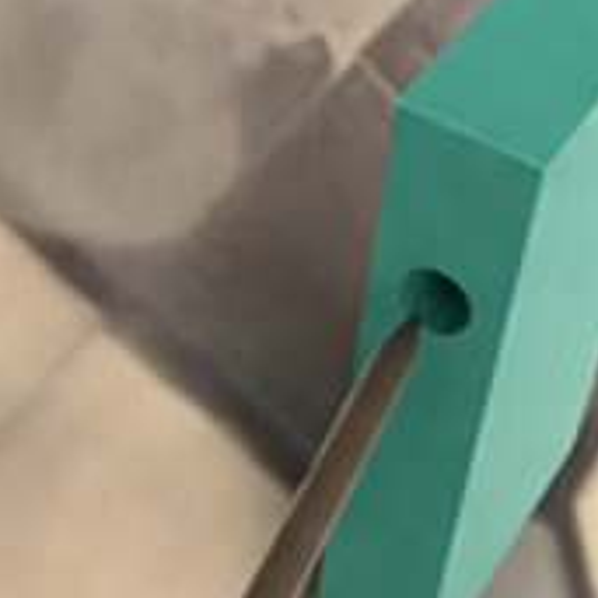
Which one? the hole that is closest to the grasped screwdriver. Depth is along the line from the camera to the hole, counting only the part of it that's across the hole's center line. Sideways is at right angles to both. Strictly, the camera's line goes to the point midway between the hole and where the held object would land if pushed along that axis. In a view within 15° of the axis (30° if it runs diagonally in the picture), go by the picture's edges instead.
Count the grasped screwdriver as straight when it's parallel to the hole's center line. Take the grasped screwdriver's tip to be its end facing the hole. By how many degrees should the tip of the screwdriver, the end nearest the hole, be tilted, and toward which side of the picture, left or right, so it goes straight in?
6° to the right
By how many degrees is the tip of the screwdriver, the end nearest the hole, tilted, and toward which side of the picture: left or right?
6° to the left
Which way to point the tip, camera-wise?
Toward the camera.
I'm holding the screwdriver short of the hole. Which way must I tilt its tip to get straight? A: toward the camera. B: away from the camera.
A
